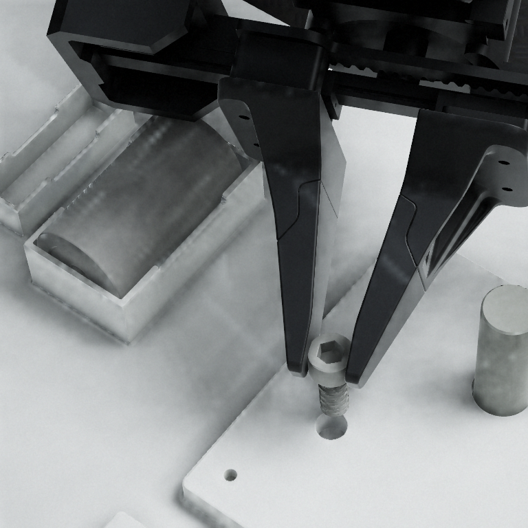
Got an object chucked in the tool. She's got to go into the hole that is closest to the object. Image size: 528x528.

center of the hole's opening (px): (331, 425)
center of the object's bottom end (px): (334, 405)
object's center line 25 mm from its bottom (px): (331, 358)
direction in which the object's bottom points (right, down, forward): [0.07, 0.57, 0.82]
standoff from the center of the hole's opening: 4.1 mm
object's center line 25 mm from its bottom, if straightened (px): (333, 358)
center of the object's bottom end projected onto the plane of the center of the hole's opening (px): (335, 412)
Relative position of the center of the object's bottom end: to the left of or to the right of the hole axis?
right
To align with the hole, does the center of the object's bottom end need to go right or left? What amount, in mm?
left, 1.2 mm
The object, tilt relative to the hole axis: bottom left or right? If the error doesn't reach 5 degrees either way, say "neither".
neither
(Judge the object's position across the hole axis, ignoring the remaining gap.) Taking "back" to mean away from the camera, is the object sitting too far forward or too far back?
too far back
